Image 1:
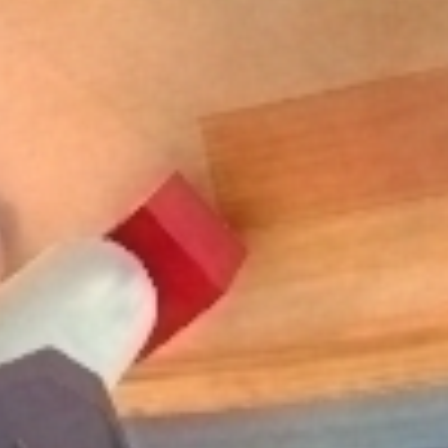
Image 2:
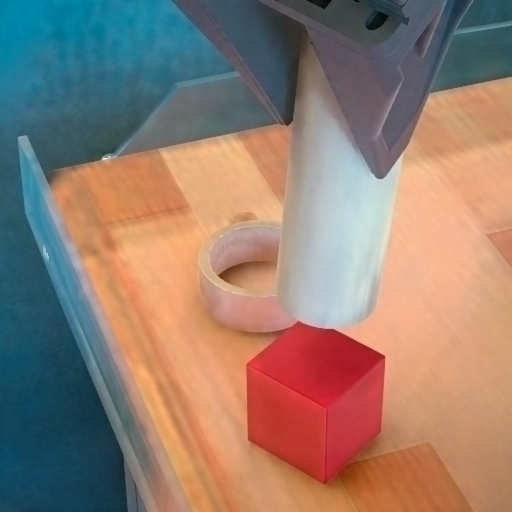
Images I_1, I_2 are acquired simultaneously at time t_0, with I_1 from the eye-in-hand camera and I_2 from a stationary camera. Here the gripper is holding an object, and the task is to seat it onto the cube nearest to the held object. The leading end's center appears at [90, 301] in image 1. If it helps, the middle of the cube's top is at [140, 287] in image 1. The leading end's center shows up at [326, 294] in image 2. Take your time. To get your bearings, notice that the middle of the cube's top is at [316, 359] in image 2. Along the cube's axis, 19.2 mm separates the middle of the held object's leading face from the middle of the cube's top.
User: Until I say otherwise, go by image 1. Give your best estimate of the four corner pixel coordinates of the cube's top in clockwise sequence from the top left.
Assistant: [56, 277], [143, 202], [227, 295], [136, 367]
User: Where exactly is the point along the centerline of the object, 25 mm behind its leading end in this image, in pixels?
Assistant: [53, 339]
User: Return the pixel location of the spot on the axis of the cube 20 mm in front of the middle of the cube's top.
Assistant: [112, 319]
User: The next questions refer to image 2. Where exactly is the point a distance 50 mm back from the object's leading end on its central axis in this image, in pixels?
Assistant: [346, 151]
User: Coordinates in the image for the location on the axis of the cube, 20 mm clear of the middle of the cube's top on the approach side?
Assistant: [317, 304]
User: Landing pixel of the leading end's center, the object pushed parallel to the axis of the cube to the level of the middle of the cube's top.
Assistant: [324, 345]
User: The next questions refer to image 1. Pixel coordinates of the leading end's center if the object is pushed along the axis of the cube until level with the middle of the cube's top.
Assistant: [118, 271]
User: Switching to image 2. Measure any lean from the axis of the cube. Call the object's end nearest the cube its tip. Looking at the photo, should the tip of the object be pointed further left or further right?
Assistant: It should be pointed further right.
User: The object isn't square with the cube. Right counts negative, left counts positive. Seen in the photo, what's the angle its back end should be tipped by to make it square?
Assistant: 4°
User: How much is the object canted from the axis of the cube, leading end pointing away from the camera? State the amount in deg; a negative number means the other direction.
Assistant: 3
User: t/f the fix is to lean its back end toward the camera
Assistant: false
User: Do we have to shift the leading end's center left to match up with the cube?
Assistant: Yes
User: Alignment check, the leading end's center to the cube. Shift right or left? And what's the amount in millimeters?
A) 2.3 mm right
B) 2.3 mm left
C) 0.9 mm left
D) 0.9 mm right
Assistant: B
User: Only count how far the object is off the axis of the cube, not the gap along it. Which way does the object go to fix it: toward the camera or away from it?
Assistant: Toward the camera, 5.7 mm.
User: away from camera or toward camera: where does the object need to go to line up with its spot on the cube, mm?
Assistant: toward camera, 5.7 mm
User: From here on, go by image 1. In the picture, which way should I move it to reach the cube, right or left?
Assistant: right
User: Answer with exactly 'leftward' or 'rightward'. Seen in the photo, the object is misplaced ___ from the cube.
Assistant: leftward
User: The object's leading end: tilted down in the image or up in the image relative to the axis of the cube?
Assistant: Down
